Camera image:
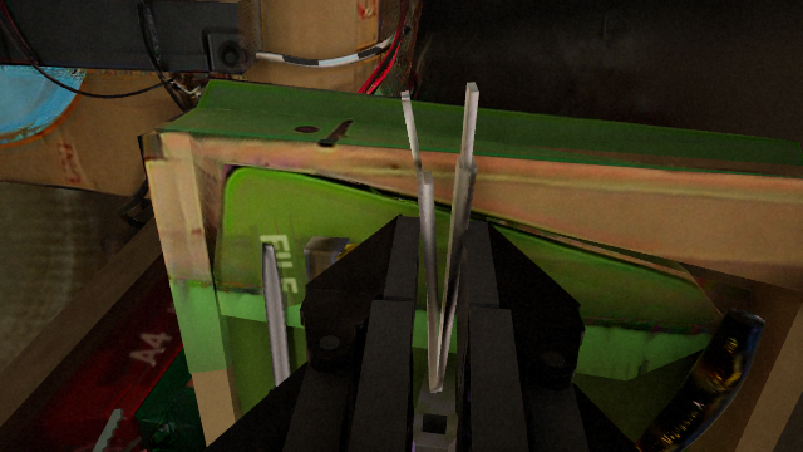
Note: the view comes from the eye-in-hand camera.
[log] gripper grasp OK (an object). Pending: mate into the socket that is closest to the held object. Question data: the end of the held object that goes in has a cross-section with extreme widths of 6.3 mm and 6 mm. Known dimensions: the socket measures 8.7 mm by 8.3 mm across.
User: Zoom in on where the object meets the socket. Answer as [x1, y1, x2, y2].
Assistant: [350, 292, 510, 452]
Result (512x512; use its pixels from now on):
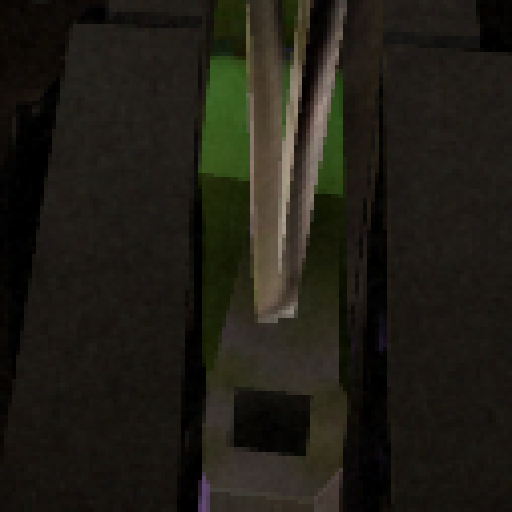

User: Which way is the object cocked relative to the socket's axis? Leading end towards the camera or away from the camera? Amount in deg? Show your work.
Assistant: If it were straight, the object would be seen about 46° from end-on
It's seen about 38° from end-on
Its rear end leans 46 - 38 = 8° towards the camera, so its leading end points away from the camera
=> 8 deg away

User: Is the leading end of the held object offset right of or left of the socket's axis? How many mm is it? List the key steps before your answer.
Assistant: Leading end at (273, 297), socket at (270, 421)
Gap along the axis ≈ 19.1 mm
Pushed straight in, it lands at (268, 432)
Its miss has a component of 1.0 px left
Scale that way ≈ 9.34 px/mm
Offset = 1.0 / 9.34 = 0.1 mm
=> 0.1 mm left

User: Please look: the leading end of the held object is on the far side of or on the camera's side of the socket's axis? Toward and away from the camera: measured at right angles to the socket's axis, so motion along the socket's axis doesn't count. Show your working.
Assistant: Leading end at (273, 297), socket at (270, 421)
Gap along the axis ≈ 19.1 mm
Pushed straight in, it lands at (268, 432)
Its miss has a component of 11.1 px towards the camera
Scale that way ≈ 7.36 px/mm
Offset = 11.1 / 7.36 = 1.5 mm
=> Camera's side

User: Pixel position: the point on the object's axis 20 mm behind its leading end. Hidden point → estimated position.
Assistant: (280, 161)

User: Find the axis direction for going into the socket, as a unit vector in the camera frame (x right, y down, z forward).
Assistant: [0.00, 0.89, 0.45]

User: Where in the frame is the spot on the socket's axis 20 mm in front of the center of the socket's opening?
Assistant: (274, 280)

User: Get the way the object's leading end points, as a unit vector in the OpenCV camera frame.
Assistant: [0.00, 0.82, 0.57]

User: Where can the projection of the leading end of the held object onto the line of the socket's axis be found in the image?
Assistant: (274, 286)

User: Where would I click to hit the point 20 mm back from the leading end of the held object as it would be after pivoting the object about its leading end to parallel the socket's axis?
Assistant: (278, 141)
